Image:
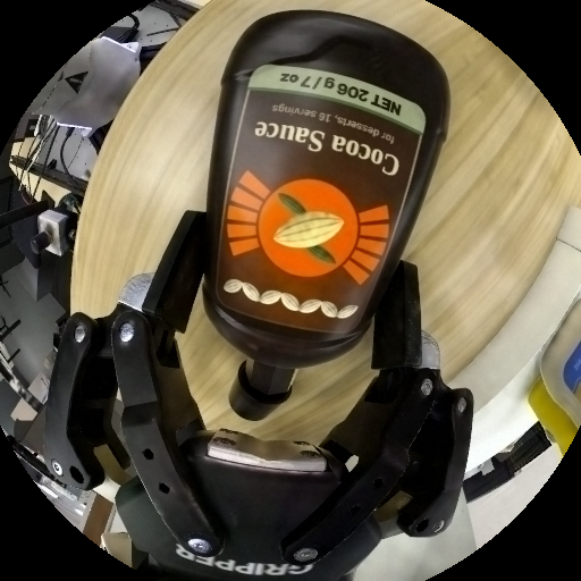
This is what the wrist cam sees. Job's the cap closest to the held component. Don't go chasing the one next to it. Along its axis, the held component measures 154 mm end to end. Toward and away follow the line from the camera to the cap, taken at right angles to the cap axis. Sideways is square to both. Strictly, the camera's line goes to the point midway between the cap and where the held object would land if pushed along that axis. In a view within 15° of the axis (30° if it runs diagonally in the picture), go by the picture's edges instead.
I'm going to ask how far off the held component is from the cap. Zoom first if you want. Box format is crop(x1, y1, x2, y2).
crop(200, 190, 450, 440)
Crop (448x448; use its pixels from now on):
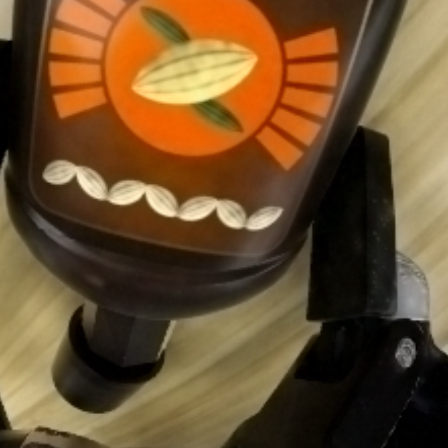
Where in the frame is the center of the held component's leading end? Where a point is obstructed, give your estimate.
(126, 331)
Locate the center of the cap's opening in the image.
(119, 338)
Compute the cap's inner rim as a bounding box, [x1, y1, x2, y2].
[75, 303, 159, 378]
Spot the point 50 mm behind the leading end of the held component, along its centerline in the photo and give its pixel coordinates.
(162, 184)
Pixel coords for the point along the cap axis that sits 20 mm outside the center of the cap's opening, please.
(147, 298)
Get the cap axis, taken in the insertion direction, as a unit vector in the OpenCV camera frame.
[-0.45, 0.78, 0.43]
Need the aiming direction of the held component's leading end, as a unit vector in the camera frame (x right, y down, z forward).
[-0.21, 0.86, 0.46]
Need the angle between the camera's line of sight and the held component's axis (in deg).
40 degrees
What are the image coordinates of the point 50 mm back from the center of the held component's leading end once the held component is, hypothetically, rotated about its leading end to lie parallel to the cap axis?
(216, 202)
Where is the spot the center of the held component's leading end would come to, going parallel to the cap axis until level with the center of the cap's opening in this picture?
(120, 339)
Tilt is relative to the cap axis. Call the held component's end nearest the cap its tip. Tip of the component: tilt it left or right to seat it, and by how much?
Left by 14°
